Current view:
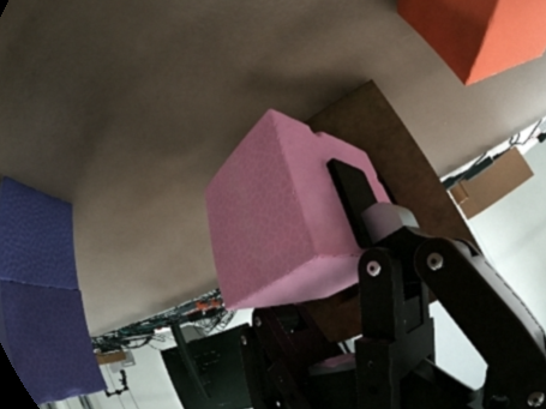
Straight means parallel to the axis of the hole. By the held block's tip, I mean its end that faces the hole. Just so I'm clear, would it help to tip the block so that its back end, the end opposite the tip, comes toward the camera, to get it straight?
Yes

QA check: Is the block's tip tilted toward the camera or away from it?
The tip is tilted 19° toward the camera.

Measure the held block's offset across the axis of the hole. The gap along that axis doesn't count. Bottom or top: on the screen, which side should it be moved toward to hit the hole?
bottom

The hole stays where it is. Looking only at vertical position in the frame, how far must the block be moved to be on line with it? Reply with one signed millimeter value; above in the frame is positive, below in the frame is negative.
-6.9 mm

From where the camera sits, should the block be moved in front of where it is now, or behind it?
in front

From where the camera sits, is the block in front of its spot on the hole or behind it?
behind
